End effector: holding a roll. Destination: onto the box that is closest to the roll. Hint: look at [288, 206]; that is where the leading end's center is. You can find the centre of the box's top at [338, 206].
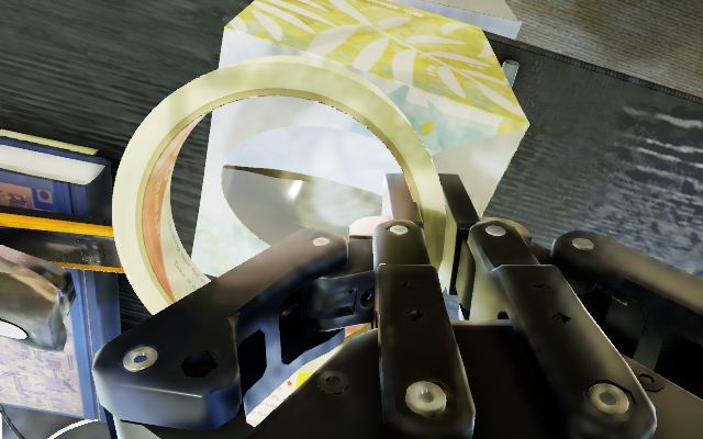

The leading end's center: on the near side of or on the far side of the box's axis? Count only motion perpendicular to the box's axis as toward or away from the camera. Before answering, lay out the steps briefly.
Leading end at [288, 206], box at [338, 206]
Gap along the axis ≈ 38.0 mm
Pushed straight on, it lands at [306, 152]
Its miss has a component of 44.4 px to the near side
Scale that way ≈ 2.18 px/mm
Offset = 44.4 / 2.18 = 20.4 mm
Answer: near side
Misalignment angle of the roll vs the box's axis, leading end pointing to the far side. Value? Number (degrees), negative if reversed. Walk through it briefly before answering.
If it were straight, the roll would be seen about 35° from end-on
It's seen about 20° from end-on
Its back end leans 35 - 20 = 15° to the near side, so its leading end points to the far side
Answer: 15
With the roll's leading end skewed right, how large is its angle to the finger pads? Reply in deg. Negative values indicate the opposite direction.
0
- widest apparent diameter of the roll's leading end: 291 px
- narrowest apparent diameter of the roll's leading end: 273 px
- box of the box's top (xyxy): [187, 28, 531, 332]
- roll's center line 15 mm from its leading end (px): [283, 222]
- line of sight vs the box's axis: 33 deg
